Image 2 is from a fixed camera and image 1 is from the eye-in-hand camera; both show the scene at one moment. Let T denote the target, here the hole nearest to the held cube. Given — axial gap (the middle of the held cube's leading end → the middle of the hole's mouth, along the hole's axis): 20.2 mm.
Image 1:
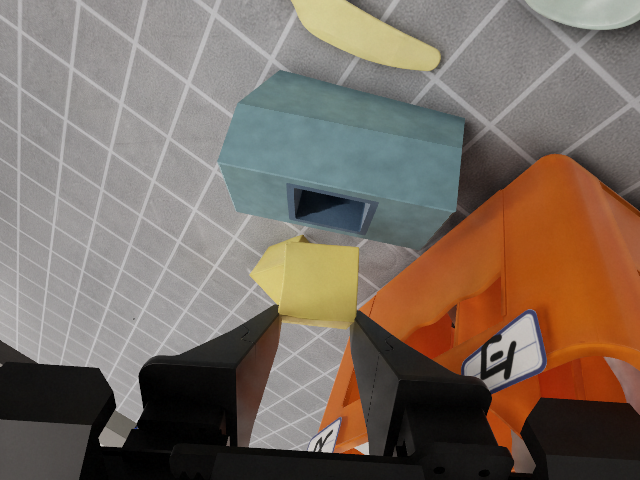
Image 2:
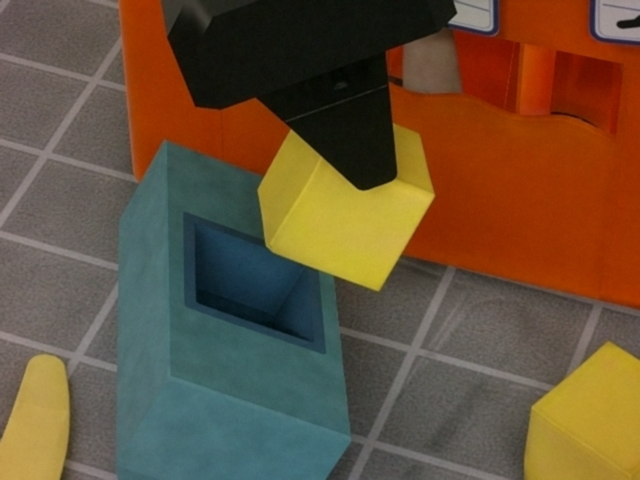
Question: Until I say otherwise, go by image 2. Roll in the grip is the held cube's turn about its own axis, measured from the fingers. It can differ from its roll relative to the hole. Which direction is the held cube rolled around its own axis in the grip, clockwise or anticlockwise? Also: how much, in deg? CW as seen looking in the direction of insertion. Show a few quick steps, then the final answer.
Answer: Across its leading end, its midline runs from x=260, y=219 to x=372, y=262
Square in the fingers, that would run from x=260, y=220 to x=371, y=261
So it's rolled about 2° clockwise
=> Clockwise, 2 degrees
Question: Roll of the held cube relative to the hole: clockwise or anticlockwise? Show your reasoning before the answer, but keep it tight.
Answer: Across its leading end, its midline runs from x=260, y=219 to x=372, y=262
Matched to the hole, that would run from x=260, y=220 to x=371, y=261
So it's rolled about 2° clockwise
=> Clockwise
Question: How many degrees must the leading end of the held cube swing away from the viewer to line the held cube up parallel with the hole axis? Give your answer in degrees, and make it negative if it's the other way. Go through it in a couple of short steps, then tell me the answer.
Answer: Leading end at x=316, y=241
10 mm back along its center line: x=332, y=211
If it were straight, that would be at x=333, y=214
The difference has a component of 2.5 px away from the viewer
At about 1.87 px/mm, that's 2.5 / 1.87 = 1.3 mm
Its tail end leans asin(1.3 / 10) = 7° that way, so its leading end points toward the viewer
=> 7
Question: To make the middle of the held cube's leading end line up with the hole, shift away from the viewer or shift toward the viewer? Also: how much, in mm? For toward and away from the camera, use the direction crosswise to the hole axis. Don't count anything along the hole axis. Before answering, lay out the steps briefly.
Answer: Image 2: leading end at x=316, y=241, hole at x=253, y=282
Image 1: leading end at x=320, y=254, hole at x=329, y=211
Let g be the gap along the axis, d the offset away from image 2's camera, and s the offset to the right in image 2
s ≈ 8.9 mm
In image 2 it looks 18.7 mm out along the axis: 0.84 g + 0.55 d = 18.7
In image 1 it looks 0.1 mm across the axis (right is positive): 0.94 d - 0.34 s = 0.1
Solving: g = 20.1 mm, d = 3.3 mm
=> Toward, 3.3 mm
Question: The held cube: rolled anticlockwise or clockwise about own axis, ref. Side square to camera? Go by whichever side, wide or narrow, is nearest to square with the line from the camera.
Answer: Anticlockwise
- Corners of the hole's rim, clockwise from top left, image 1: x=293, y=187, x=370, y=203, x=359, y=232, x=294, y=218
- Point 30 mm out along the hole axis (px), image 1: x=317, y=267
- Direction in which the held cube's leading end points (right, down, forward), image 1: [0.06, -0.94, 0.35]
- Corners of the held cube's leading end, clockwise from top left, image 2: x=255, y=189, x=364, y=231, x=380, y=294, x=265, y=251
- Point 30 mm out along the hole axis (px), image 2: x=301, y=203
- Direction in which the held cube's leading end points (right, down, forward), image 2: [-0.44, 0.81, 0.40]
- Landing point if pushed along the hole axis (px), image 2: x=284, y=293
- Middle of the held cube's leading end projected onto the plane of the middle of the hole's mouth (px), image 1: x=328, y=219
